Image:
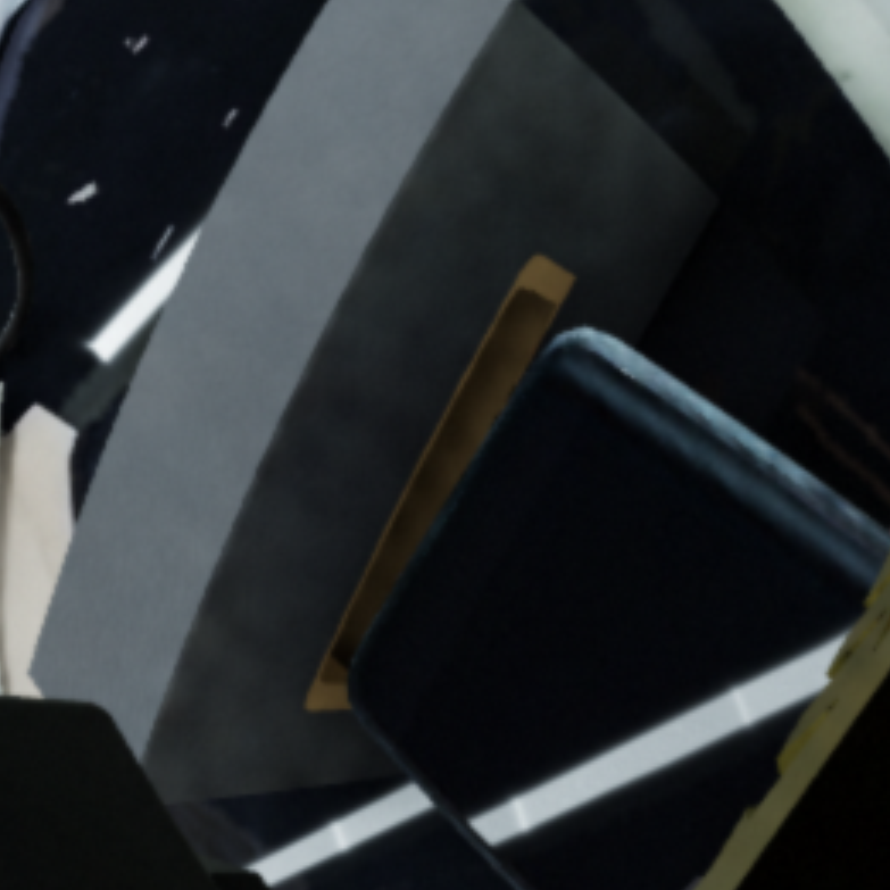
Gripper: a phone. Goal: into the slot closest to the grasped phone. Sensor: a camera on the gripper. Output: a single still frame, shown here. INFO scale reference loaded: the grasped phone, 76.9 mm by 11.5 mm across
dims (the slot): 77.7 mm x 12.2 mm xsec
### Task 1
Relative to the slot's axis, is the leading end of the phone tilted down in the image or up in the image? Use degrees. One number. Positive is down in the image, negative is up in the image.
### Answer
-5
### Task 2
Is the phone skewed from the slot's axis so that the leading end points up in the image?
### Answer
Yes
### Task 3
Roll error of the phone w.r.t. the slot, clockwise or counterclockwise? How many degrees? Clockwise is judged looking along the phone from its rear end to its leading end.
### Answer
Clockwise, 1°
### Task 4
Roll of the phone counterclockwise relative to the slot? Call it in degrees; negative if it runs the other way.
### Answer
-1
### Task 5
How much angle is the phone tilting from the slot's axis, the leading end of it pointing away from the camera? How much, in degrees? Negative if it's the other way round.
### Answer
2
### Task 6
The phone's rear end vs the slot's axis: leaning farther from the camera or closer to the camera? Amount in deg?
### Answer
Closer, 2°
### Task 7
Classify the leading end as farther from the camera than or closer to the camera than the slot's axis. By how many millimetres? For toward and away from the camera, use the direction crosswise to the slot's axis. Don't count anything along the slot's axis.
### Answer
Closer, 0.8 mm
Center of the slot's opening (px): [431, 495]
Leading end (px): [456, 512]
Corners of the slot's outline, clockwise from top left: [518, 282], [557, 305], [361, 683], [315, 684]
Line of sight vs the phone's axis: 53°
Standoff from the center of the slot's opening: 7.2 mm
